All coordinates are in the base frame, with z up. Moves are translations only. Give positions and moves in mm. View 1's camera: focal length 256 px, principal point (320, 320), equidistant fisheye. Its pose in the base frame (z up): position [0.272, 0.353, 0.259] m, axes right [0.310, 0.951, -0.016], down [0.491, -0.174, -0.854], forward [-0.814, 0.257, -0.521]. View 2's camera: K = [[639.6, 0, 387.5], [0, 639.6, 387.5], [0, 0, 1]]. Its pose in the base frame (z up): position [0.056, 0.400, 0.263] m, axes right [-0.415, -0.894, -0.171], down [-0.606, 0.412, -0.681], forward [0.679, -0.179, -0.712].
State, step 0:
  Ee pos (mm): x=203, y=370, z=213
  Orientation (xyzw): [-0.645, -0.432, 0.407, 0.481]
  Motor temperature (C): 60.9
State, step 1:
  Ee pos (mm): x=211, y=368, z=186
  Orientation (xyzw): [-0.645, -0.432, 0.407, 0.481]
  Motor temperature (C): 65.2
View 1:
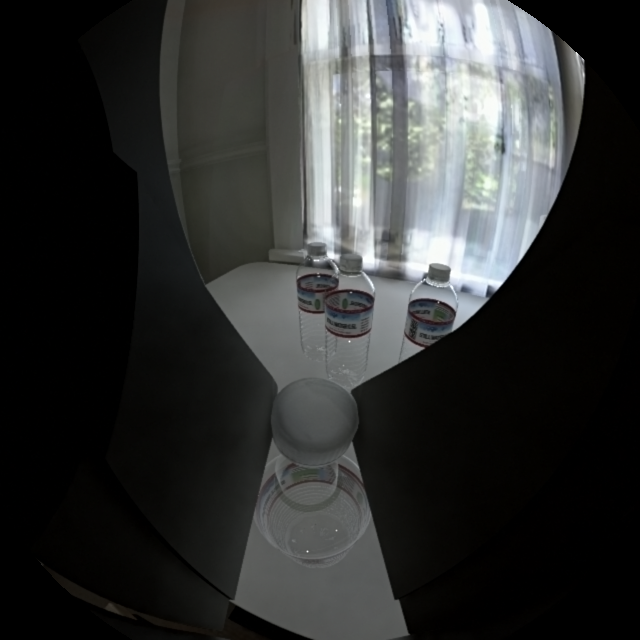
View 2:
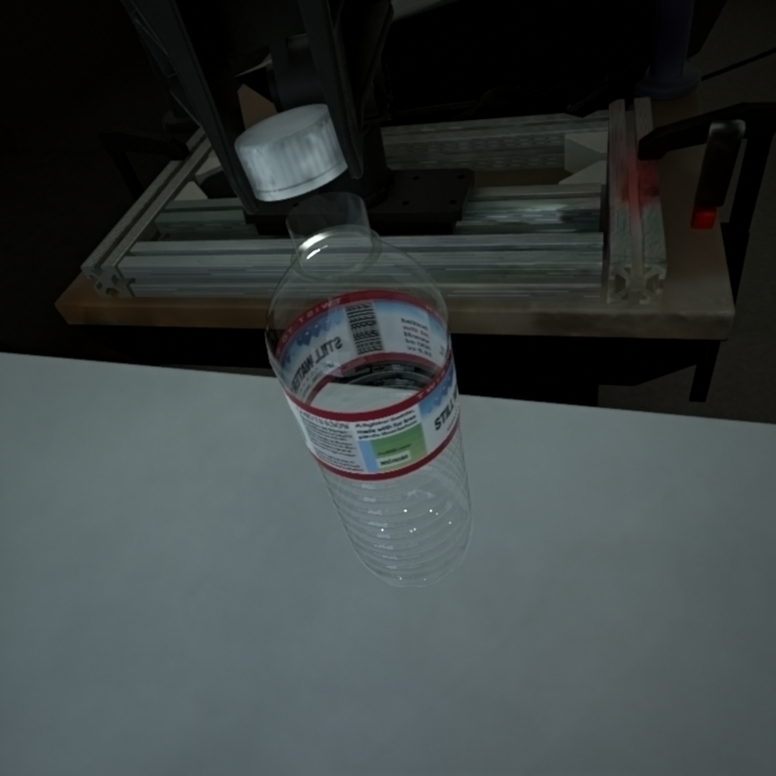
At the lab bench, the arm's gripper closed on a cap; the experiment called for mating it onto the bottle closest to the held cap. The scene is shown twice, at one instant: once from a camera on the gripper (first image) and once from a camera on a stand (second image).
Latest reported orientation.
[-0.645, -0.432, 0.407, 0.481]

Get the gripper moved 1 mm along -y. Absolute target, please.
x=211, y=367, z=186

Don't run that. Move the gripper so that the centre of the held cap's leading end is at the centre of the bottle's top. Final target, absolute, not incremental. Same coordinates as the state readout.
x=217, y=363, z=156

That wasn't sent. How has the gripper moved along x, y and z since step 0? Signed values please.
x=8, y=-2, z=-27
